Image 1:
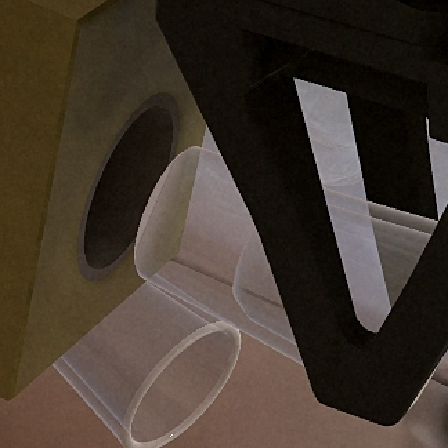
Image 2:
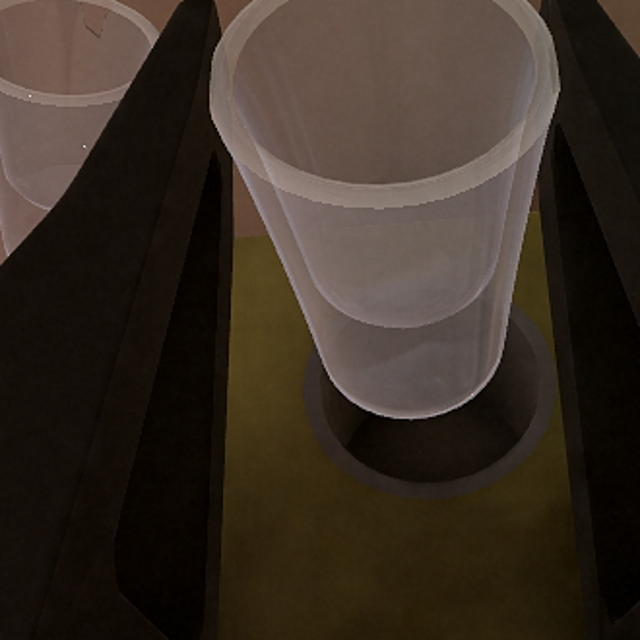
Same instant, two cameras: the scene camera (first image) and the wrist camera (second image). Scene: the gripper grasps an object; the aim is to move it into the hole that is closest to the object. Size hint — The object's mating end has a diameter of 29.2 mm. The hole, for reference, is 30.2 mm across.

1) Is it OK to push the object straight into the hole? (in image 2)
Not yet. Shift the object 2.0 mm to the right and 2.5 mm nearer to the camera. Then slide it straight in.
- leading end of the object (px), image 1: (166, 210)
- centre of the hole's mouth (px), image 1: (129, 187)
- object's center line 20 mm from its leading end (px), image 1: (270, 255)
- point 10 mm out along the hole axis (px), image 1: (180, 209)
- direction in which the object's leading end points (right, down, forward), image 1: [-0.89, -0.38, 0.25]
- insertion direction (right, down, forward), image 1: [-0.88, -0.38, 0.27]
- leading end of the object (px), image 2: (412, 340)
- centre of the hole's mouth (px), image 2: (430, 380)
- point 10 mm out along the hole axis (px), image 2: (428, 342)
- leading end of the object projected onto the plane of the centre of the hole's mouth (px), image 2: (414, 365)
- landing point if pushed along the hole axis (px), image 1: (132, 195)
